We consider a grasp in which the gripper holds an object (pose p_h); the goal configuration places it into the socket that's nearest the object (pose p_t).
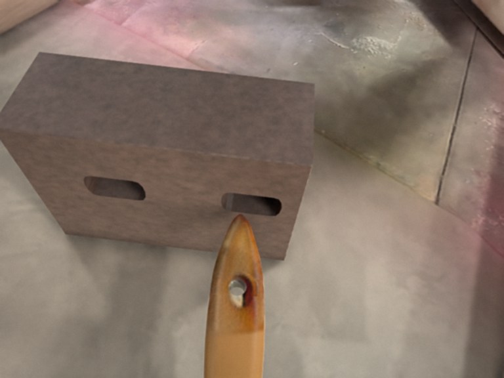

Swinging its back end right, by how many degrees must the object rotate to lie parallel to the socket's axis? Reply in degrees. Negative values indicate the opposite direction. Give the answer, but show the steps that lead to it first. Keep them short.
Leading end at (240, 215)
50 mm back along its center line: (234, 342)
If it were straight, that would be at (223, 341)
The difference has a component of 11.3 px right
At about 2.94 px/mm, that's 11.3 / 2.94 = 3.8 mm
Its back end leans asin(3.8 / 50) = 4° that way, so its leading end points left
Final answer: -4
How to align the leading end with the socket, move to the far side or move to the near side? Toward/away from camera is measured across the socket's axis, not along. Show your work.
Leading end at (240, 215), socket at (251, 204)
Gap along the axis ≈ 4.3 mm
Pushed straight in, it lands at (241, 206)
Its miss has a component of 3.1 px to the far side
Scale that way ≈ 1.28 px/mm
Offset = 3.1 / 1.28 = 2.4 mm
Final answer: near side
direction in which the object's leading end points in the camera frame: [0.03, -0.83, 0.56]
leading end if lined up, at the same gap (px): (250, 213)
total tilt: 4°
